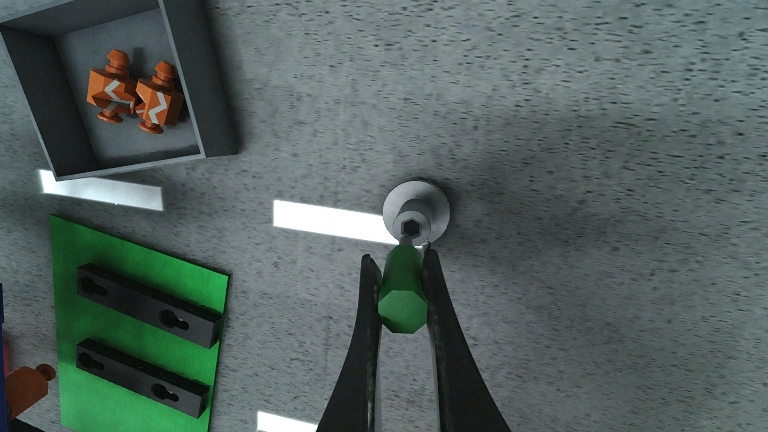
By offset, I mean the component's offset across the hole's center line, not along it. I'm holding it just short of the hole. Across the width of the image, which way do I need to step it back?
To the right.
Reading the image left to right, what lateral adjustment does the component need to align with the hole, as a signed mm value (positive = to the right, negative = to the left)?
+1 mm
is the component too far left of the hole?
yes
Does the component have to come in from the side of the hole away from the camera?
Yes
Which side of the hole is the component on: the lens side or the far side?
the far side
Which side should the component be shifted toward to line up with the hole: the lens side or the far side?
the lens side
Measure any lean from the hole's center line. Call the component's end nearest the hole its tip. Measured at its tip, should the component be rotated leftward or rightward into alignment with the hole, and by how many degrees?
Rightward, 5°
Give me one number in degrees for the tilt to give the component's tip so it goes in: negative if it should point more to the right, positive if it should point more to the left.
-5°
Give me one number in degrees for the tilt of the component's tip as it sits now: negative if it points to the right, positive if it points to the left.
+5°
